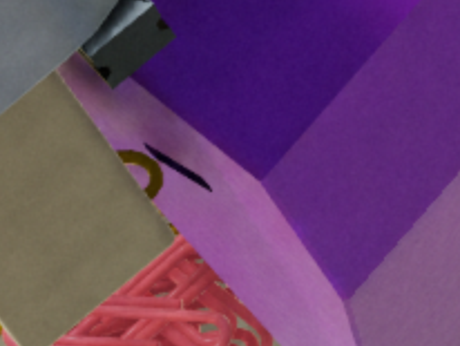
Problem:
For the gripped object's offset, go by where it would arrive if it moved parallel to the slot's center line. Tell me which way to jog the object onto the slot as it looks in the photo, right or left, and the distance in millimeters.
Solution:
Right, 1.8 millimeters
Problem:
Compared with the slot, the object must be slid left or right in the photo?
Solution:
Right
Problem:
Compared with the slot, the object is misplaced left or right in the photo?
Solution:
Left
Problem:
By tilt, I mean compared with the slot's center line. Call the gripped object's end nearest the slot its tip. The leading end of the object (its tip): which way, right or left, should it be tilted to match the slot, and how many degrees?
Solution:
Left, 21°
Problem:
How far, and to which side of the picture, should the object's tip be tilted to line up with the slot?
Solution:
21° to the left
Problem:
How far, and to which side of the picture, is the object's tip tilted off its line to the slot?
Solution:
21° to the right
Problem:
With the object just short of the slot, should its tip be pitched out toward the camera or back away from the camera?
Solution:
Out toward the camera
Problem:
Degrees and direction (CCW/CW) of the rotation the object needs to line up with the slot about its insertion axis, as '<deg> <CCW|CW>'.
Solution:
5 CCW
